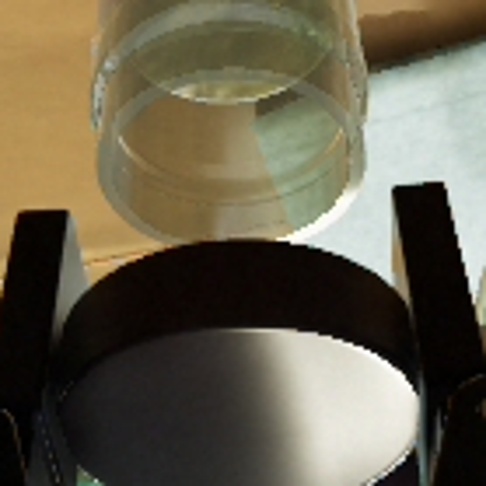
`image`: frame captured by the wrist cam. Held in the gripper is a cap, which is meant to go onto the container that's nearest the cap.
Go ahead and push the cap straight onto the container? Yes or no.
Yes. It's lined up and straight, so guide it straight on.
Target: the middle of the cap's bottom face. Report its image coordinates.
(238, 351)
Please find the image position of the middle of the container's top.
(231, 168)
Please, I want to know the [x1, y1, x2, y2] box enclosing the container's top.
[98, 69, 365, 253]
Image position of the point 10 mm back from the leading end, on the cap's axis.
(241, 418)
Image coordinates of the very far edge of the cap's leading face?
(242, 444)
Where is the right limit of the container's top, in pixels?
(367, 163)
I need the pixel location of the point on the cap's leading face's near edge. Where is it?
(234, 236)
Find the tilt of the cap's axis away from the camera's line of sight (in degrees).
54.0 degrees
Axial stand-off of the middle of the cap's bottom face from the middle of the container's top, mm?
32.1 mm
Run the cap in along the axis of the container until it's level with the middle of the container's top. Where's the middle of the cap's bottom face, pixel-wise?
(231, 168)
